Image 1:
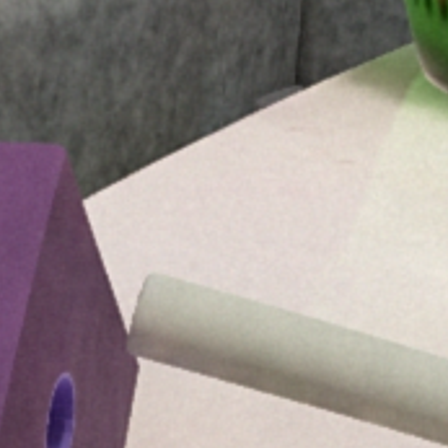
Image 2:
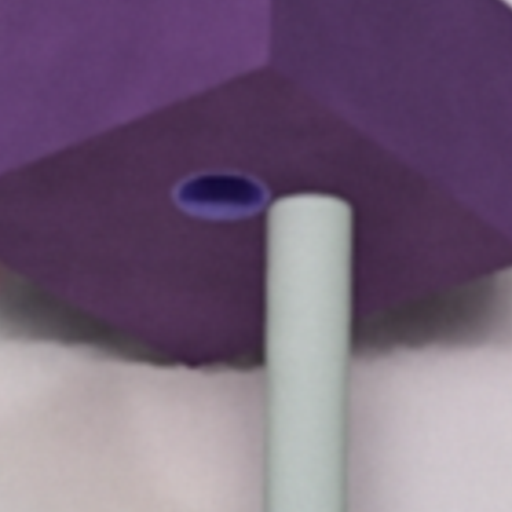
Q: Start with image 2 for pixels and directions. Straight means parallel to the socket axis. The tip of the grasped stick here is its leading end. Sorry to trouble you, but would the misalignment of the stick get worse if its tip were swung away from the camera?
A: No
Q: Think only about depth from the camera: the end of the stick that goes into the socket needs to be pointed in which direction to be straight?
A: Away from the camera
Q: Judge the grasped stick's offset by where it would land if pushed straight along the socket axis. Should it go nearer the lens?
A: No
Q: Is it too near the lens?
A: Yes
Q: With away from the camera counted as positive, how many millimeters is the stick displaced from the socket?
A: -7.6 mm
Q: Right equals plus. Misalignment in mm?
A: 8.7 mm
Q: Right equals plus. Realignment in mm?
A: -8.7 mm
